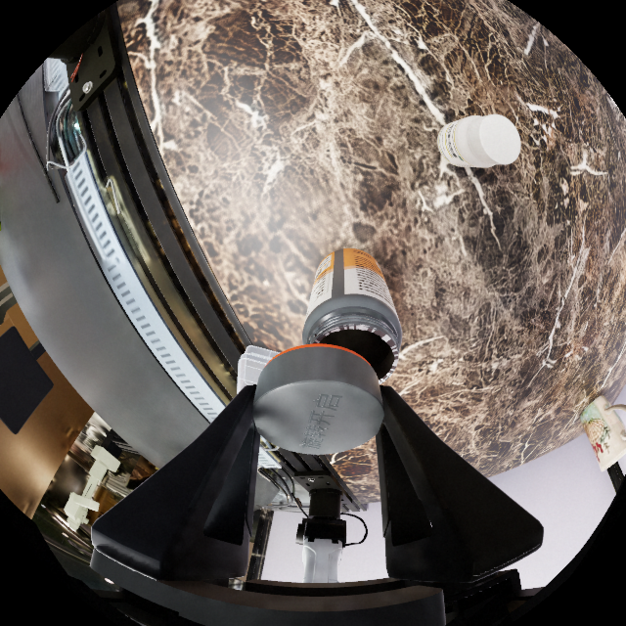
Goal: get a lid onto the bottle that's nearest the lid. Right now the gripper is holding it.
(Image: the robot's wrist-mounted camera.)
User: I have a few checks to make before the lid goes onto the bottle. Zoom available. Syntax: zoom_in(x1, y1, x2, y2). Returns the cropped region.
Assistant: zoom_in(210, 220, 500, 510)
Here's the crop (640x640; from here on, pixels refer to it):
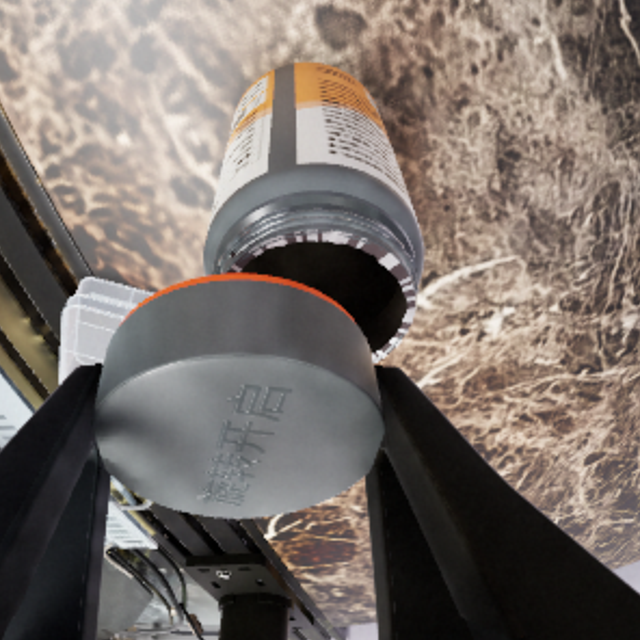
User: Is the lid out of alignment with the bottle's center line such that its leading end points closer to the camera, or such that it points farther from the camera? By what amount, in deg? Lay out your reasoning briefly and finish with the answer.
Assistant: If it were straight, the lid would be seen about 49° from end-on
It's seen about 49° from end-on
Its back end leans 49 - 49 = 0°
So: 0 degrees
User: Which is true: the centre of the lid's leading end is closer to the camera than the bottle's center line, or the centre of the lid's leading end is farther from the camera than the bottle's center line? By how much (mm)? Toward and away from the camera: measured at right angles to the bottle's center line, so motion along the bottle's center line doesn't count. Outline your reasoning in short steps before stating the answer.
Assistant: Leading end at [238, 372], bottle at [316, 314]
Gap along the axis ≈ 17.1 mm
Pushed straight on, it lands at [245, 313]
Its miss has a component of 1.7 px farther from the camera
Scale that way ≈ 3.44 px/mm
Offset = 1.7 / 3.44 = 0.5 mm
So: 0.5 mm farther
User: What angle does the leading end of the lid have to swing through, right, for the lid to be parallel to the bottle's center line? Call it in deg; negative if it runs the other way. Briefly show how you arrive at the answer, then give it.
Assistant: Leading end at [238, 372]
10 mm back along its center line: [238, 413]
If it were straight, that would be at [233, 413]
The difference has a component of 4.6 px right
At about 5.56 px/mm, that's 4.6 / 5.56 = 0.8 mm
Its back end leans asin(0.8 / 10) = 5° that way, so its leading end points left
So: 5
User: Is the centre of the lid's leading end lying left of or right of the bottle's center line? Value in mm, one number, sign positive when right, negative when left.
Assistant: -15.2
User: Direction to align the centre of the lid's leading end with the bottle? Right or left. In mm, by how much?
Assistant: 15.2 mm right
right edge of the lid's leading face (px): [365, 368]
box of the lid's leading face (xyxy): [110, 272, 367, 443]
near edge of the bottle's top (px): [323, 228]
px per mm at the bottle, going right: 4.7
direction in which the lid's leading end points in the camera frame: [0.02, -0.52, 0.85]
